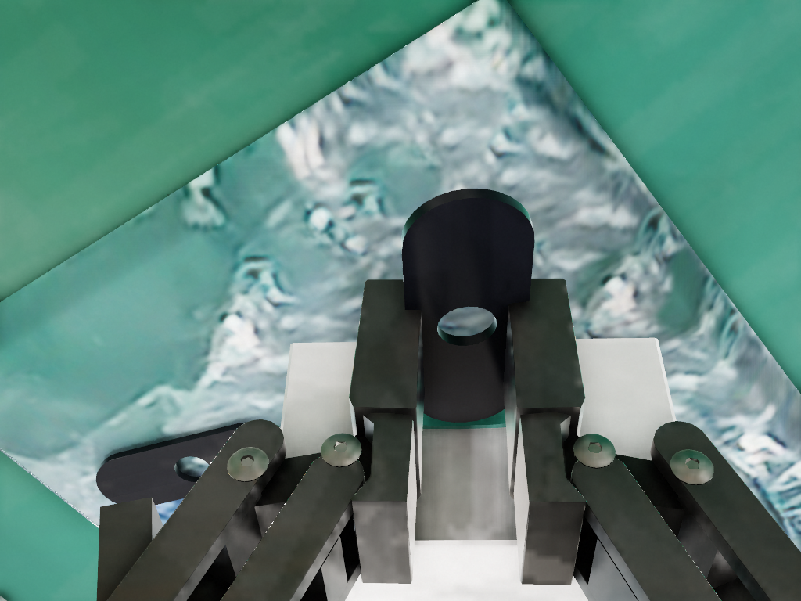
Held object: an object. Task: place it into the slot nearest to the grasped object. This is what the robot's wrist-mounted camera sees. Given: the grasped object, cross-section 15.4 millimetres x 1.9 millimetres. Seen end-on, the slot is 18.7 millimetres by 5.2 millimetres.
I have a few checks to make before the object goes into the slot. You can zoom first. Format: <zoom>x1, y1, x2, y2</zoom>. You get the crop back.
<zoom>240, 170, 610, 540</zoom>
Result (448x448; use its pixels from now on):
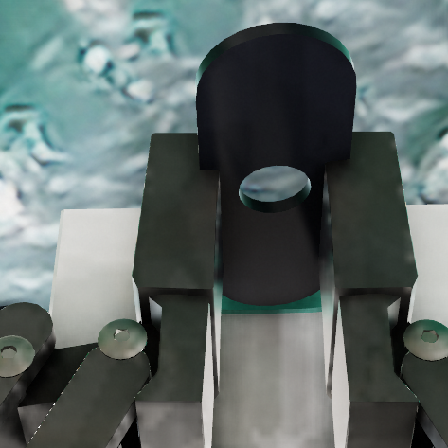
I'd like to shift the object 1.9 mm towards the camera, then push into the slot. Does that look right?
No. That move goes the wrong way. Roll the object 4 degrees clockwise, as seen from its tail end. Shift the object 1.9 mm away from the camera. Then push it straight in.
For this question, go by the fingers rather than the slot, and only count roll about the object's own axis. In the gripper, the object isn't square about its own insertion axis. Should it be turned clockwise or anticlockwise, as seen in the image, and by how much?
clockwise, 6°
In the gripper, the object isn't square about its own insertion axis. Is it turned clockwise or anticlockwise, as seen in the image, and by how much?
anticlockwise, 6°
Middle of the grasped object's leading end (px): (271, 299)
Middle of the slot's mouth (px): (265, 291)
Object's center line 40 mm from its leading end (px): (276, 49)
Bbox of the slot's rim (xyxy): [187, 273, 344, 309]
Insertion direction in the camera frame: [0.04, 0.68, 0.74]
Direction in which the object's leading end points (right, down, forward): [0.04, 0.67, 0.74]
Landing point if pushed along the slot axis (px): (271, 304)
